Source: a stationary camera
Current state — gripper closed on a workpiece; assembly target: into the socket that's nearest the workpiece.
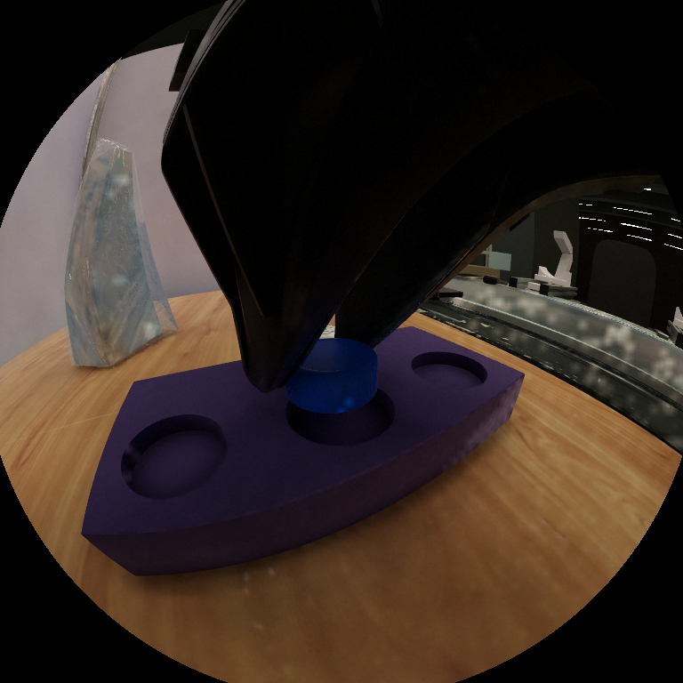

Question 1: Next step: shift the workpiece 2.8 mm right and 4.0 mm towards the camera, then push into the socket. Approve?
Yes. It's already straight, so go ahead.
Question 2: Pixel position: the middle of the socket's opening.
x=340, y=407
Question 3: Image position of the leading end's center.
x=331, y=385
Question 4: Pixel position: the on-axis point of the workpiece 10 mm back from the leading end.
x=330, y=358
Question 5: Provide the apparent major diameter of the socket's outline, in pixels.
110
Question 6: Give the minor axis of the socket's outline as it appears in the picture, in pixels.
65
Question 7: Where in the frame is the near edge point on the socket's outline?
x=342, y=445
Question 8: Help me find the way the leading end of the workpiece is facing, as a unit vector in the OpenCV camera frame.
[0.02, 0.93, 0.36]
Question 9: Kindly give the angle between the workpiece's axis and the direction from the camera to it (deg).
59
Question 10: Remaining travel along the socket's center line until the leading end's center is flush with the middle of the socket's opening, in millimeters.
5.9 mm
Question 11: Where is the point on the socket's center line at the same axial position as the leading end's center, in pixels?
x=340, y=392
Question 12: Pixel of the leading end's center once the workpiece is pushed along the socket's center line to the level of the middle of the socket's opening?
x=331, y=400
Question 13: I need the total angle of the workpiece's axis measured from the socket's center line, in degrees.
1
